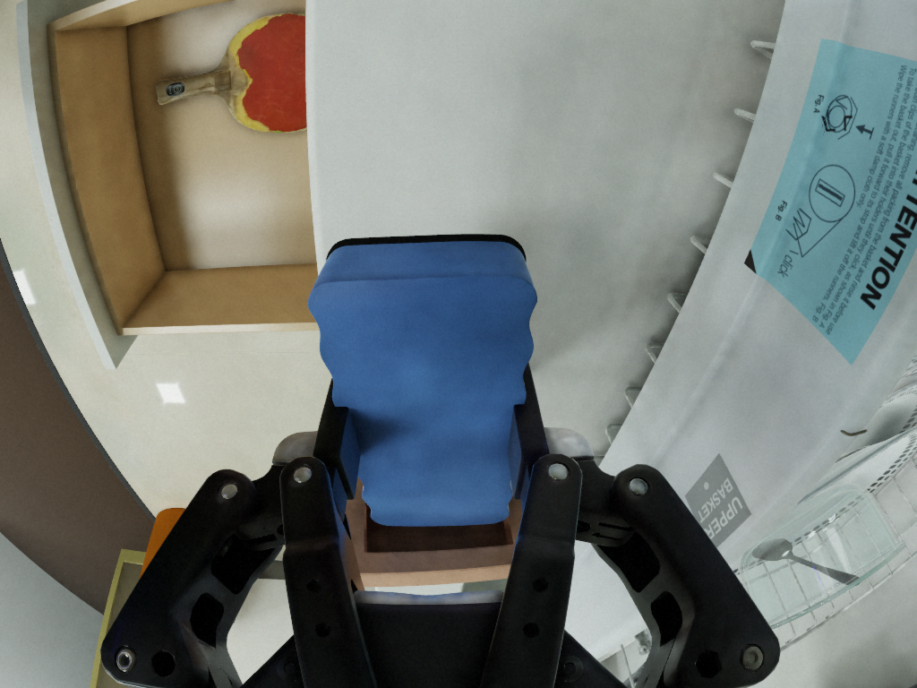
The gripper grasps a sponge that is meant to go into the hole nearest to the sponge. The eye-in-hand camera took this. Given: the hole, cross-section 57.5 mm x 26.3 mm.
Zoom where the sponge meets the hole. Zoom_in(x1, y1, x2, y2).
zoom_in(130, 110, 630, 610)
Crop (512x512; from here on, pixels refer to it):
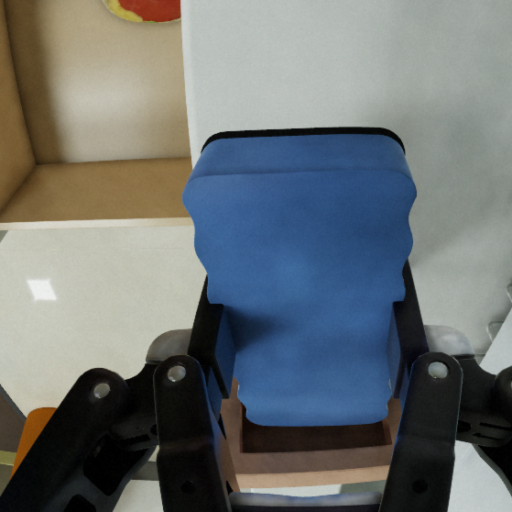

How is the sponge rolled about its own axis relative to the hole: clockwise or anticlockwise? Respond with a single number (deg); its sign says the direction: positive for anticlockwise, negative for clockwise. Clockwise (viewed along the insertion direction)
-5

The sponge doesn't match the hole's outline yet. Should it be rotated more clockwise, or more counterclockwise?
It should be rotated more counterclockwise.

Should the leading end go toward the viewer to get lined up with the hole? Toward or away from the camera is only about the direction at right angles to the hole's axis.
Yes

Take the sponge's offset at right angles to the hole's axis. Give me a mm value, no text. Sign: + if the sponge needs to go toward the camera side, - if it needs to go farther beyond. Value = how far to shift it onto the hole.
7.0

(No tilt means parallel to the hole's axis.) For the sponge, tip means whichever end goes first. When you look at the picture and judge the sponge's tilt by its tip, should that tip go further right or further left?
The tip should go further left.

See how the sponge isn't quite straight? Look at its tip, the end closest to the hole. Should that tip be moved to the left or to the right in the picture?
Left

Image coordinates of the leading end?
[318, 402]

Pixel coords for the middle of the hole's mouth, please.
[314, 420]

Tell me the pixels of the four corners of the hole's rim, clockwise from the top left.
[239, 394], [381, 387], [394, 444], [238, 453]

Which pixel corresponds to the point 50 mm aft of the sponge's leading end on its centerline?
[311, 317]

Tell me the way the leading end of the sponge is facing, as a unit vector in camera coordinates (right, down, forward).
[0.01, 0.79, 0.61]

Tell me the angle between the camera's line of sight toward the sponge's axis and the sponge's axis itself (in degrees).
31 deg

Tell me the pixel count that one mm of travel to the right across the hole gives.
2.6

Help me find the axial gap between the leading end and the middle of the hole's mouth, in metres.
0.0022 m

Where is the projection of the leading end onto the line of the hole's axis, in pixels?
[314, 417]

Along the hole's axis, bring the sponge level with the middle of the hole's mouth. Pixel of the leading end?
[318, 405]

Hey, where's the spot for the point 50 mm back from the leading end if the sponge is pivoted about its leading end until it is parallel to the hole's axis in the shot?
[324, 316]

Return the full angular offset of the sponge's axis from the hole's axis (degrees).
4 deg

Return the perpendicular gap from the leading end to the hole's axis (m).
0.0071 m
